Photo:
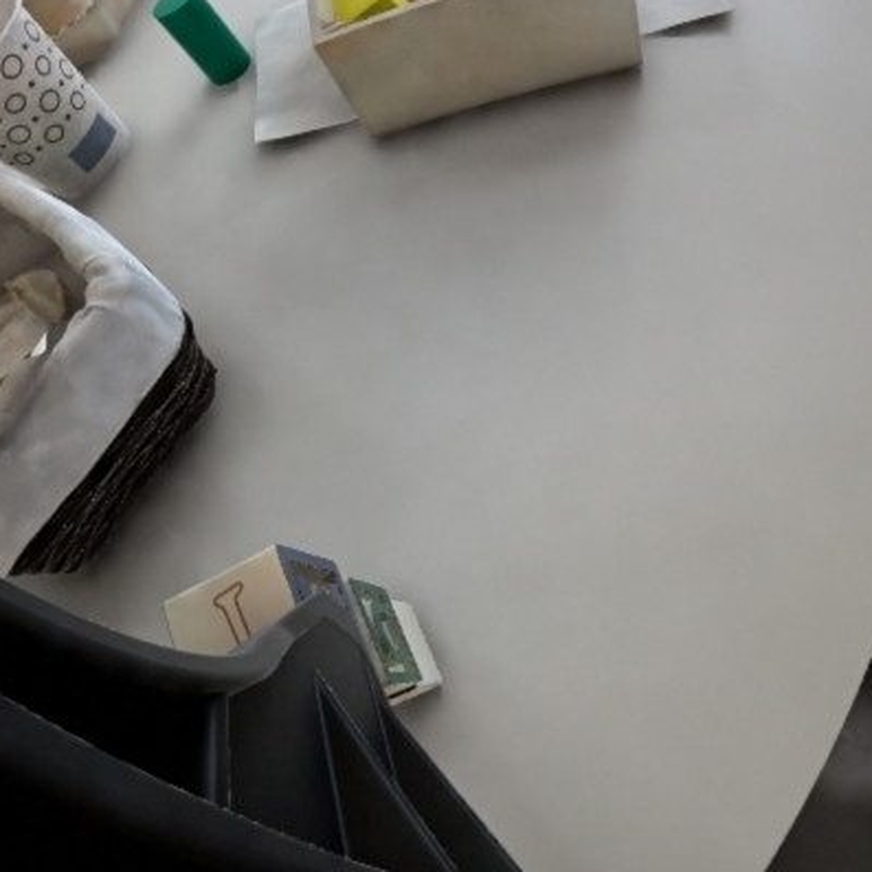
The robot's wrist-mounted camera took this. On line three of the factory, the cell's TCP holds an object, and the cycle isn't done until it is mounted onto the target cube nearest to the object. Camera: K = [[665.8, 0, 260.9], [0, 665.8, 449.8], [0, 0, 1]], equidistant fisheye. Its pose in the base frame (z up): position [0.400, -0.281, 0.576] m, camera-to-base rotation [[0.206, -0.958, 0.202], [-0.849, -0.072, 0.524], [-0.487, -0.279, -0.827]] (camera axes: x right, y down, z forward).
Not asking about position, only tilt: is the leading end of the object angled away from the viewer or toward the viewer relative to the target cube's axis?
toward
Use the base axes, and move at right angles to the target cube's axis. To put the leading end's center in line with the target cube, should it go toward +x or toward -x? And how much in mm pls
-x, 2.4 mm
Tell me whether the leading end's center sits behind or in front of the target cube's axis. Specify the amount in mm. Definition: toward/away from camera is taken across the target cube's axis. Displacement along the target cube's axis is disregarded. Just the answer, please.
in front, 0.8 mm
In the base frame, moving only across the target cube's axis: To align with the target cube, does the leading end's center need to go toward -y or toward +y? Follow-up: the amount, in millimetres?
+y, 0.4 mm
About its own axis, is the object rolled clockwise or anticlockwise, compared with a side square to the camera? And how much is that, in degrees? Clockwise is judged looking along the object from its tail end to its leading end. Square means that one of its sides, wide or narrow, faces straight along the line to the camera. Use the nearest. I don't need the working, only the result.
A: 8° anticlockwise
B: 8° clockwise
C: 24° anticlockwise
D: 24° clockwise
C
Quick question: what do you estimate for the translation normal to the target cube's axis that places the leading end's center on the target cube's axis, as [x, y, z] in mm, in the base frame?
[-2.4, 0.4, 0.0]
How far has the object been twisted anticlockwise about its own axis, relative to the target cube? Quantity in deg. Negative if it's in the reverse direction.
-1
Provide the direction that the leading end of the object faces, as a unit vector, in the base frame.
[0.02, -0.03, -1.00]
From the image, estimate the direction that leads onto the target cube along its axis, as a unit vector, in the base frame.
[0.00, 0.00, -1.00]
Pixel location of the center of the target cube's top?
(317, 653)
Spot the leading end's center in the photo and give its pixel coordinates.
(302, 643)
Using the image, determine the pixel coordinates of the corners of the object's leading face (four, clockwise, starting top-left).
(234, 611), (335, 561), (379, 677), (270, 721)
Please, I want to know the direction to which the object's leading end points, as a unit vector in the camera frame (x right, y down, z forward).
[0.52, 0.26, 0.81]
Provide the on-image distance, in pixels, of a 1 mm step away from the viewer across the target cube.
3.6
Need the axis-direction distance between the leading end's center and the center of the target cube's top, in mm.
10.4 mm
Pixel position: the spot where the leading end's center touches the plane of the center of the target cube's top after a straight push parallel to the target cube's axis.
(320, 644)
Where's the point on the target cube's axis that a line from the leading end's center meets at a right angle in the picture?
(299, 652)
